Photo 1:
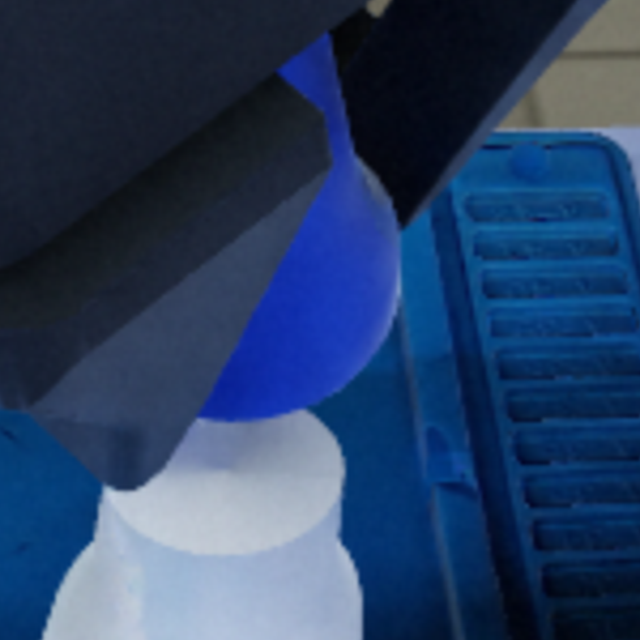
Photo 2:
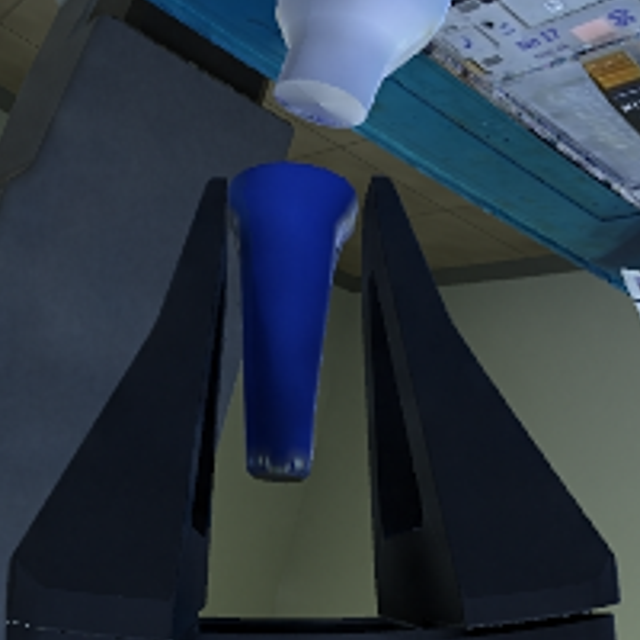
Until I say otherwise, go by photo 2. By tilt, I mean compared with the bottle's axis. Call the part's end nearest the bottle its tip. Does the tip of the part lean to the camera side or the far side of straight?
It leans to the far side, by 10.2°.
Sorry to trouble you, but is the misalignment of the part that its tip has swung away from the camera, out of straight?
Yes
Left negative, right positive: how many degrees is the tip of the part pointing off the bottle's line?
-9.9°
